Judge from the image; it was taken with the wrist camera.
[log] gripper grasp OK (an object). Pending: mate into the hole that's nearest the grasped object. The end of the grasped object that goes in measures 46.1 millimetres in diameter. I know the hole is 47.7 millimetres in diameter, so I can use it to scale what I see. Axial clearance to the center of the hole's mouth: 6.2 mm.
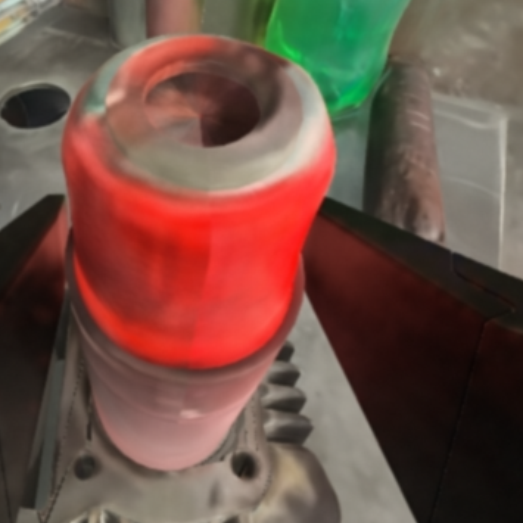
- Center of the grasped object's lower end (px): [162, 388]
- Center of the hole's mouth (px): [160, 388]
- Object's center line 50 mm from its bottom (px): [169, 335]
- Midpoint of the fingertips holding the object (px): [166, 214]
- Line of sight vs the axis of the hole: 20.4 degrees
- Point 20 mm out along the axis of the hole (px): [161, 364]
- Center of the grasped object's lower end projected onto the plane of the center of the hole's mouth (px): [161, 395]
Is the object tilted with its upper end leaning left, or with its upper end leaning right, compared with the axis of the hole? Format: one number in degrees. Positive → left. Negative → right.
-1.2
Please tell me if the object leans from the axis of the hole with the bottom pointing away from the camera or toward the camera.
Away
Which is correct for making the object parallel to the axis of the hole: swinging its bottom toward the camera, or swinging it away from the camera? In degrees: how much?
Toward, 5.8 degrees
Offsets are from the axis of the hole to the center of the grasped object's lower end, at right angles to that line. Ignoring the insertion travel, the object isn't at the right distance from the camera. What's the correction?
Move it farther from the camera.
